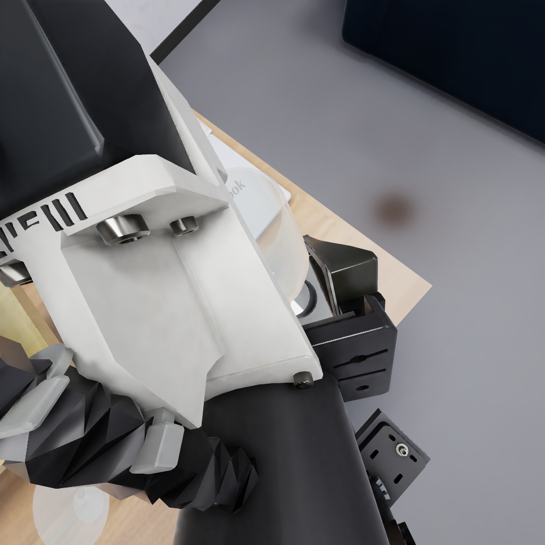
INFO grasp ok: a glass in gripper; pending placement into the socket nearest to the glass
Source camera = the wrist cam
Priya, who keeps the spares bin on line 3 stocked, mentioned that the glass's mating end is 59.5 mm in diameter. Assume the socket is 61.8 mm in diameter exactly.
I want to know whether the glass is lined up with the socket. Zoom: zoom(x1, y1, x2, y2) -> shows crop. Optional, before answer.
zoom(230, 240, 330, 340)
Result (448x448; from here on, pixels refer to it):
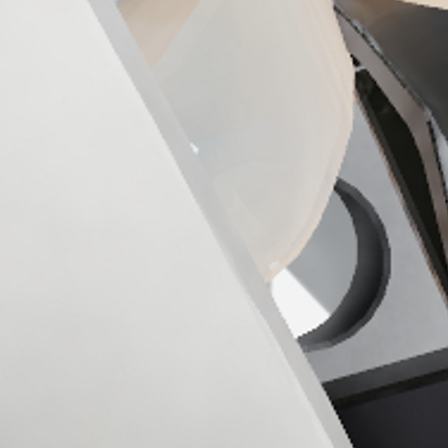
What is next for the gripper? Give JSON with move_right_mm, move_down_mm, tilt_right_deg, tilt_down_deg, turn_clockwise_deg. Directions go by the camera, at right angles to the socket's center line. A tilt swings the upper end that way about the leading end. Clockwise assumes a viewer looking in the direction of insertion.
{"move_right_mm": 10.5, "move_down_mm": 2.8, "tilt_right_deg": 6, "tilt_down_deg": 9, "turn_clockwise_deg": 0}
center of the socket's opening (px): (297, 258)
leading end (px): (264, 249)
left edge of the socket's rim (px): (205, 258)
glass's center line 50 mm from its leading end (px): (234, 215)
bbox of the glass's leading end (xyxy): [175, 161, 357, 343]
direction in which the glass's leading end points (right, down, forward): [0.24, 0.30, 0.92]
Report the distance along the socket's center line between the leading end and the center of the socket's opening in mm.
Unclear when looking along the axis: probably 0 to 20 mm. A side view would settle it.
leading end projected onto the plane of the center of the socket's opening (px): (265, 250)
